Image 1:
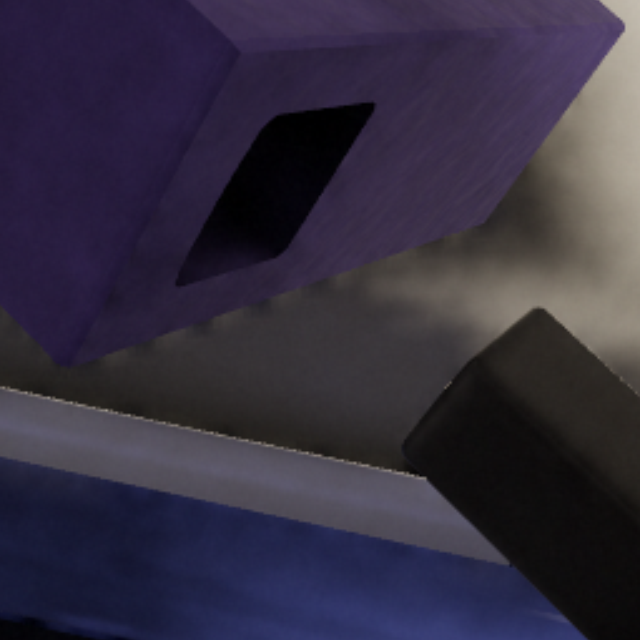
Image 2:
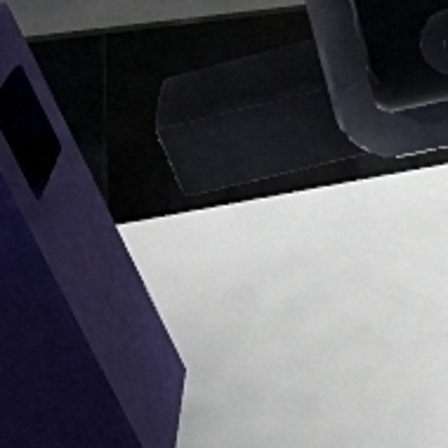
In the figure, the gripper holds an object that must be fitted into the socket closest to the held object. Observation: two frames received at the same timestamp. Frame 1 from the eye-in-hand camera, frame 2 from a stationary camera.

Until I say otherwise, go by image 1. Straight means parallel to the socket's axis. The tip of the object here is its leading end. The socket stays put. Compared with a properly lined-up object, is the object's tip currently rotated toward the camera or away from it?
The tip is rotated 4.6° toward the camera.

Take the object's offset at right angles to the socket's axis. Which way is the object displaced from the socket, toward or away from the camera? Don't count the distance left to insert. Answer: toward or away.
away

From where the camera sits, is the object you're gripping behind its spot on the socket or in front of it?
Behind

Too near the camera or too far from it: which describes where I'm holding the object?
Too far from it.
